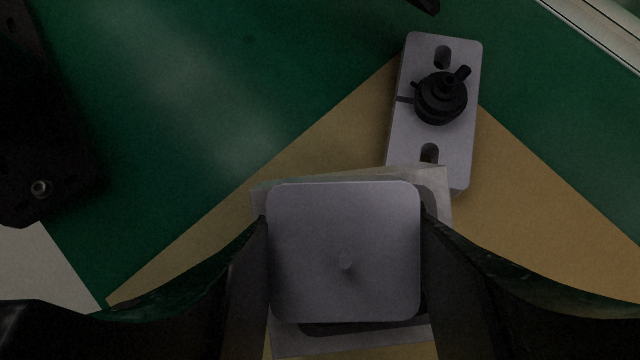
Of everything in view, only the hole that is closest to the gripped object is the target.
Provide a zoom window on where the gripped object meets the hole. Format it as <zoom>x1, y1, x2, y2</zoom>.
<zoom>180, 20, 520, 360</zoom>
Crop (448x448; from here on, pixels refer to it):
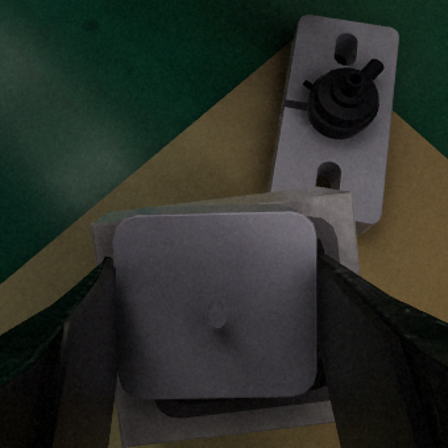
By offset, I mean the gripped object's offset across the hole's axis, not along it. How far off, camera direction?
14.3 mm too close to the camera.
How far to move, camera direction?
14.3 mm away from the camera.
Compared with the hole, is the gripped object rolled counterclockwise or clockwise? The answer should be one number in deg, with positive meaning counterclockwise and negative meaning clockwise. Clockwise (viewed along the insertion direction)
-5
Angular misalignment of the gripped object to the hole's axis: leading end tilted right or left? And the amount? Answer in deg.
Right, 1°
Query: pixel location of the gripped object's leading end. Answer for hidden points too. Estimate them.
(212, 287)
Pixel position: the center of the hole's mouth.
(244, 319)
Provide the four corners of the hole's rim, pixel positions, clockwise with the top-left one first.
(147, 249), (322, 228), (337, 387), (168, 407)
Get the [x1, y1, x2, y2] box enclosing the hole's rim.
[147, 228, 337, 407]
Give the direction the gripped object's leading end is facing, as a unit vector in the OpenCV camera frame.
[0.02, -0.10, 0.99]
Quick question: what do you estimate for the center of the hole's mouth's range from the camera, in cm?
16.7 cm
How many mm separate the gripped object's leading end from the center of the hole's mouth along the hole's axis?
4.7 mm
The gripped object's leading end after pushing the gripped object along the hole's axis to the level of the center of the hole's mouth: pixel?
(211, 284)
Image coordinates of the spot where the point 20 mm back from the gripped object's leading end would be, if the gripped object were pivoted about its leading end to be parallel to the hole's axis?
(217, 305)
